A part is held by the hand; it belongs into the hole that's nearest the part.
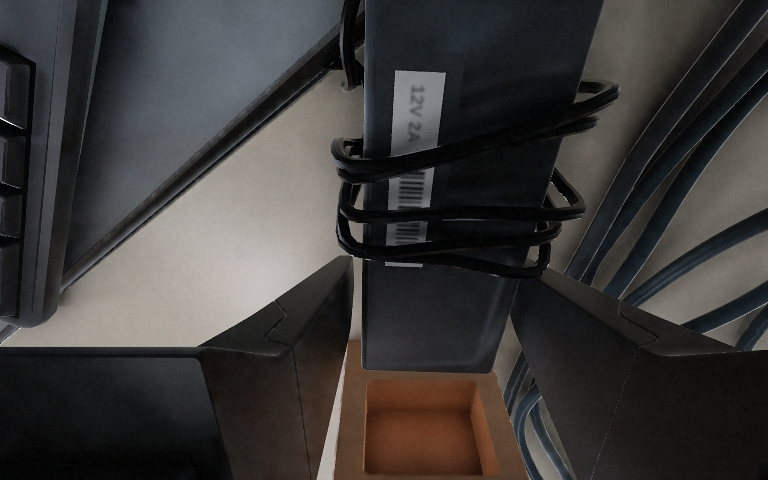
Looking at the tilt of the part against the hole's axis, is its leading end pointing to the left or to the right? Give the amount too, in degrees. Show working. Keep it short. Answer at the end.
Leading end at [422, 334]
50 mm back along its center line: [442, 188]
If it were straight, that would be at [438, 184]
The difference has a component of 5.5 px to the right
At about 4.16 px/mm, that's 5.5 / 4.16 = 1.3 mm
Its back end leans asin(1.3 / 50) = 1° that way, so its leading end points to the left
So: 1 degree left

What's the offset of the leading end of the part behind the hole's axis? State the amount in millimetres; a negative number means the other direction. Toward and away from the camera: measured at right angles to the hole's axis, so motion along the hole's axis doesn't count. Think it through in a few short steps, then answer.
Leading end at [422, 334], hole at [426, 421]
Gap along the axis ≈ 27.4 mm
Pushed straight in, it lands at [416, 392]
Its miss has a component of 27.2 px away from the viewer
Scale that way ≈ 2.6 px/mm
Offset = 27.2 / 2.6 = 10.5 mm
So: 10.5

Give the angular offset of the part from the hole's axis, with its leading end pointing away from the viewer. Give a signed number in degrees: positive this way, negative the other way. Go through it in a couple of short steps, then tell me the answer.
If it were straight, the part would be seen about 46° from end-on
It's seen about 44° from end-on
Its back end leans 46 - 44 = 2° toward the viewer, so its leading end points away from the viewer
So: 2

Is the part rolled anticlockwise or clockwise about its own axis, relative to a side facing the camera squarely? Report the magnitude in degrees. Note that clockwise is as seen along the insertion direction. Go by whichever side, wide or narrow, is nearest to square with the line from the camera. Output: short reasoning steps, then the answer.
Across its leading end, its midline runs from [363, 332] to [481, 336]
Square to the camera, that would run from [365, 324] to [482, 344]
So it's rolled about 10° anticlockwise
So: 10 degrees anticlockwise

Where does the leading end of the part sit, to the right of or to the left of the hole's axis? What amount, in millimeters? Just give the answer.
4.2 mm left

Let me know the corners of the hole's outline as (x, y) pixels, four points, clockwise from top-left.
[366, 379], [476, 380], [501, 475], [362, 474]
